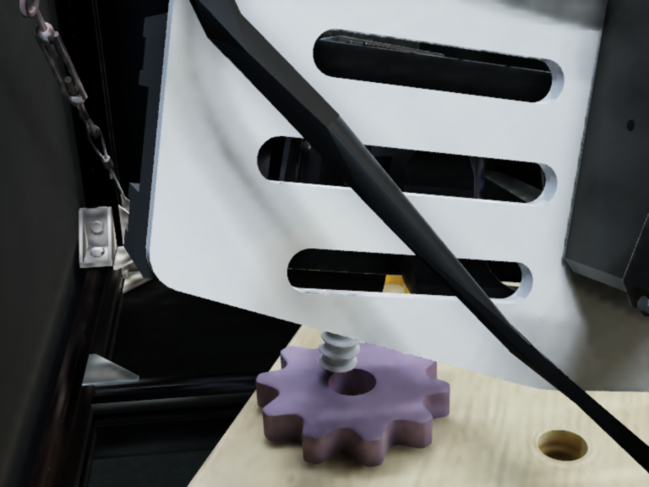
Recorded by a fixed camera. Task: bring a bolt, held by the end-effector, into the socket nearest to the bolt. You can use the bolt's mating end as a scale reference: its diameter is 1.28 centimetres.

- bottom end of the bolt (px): [336, 364]
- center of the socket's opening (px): [352, 381]
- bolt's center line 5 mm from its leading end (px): [339, 349]
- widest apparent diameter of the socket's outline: 47 px
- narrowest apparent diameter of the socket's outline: 26 px
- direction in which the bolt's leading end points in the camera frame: [-0.17, 0.90, 0.40]
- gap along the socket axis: 3.7 mm
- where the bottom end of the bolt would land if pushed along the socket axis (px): [337, 375]
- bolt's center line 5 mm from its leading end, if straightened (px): [336, 349]

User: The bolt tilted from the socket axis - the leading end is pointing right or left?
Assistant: left

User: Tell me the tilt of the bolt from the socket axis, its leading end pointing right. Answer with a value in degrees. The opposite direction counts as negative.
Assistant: -12

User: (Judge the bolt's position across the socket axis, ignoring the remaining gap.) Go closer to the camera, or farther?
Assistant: Closer.

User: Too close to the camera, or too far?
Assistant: Too far.

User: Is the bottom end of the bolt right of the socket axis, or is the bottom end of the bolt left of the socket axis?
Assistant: left

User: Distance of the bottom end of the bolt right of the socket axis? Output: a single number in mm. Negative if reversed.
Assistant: -4.2

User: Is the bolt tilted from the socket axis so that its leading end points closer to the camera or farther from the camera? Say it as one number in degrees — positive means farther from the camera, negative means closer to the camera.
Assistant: -2
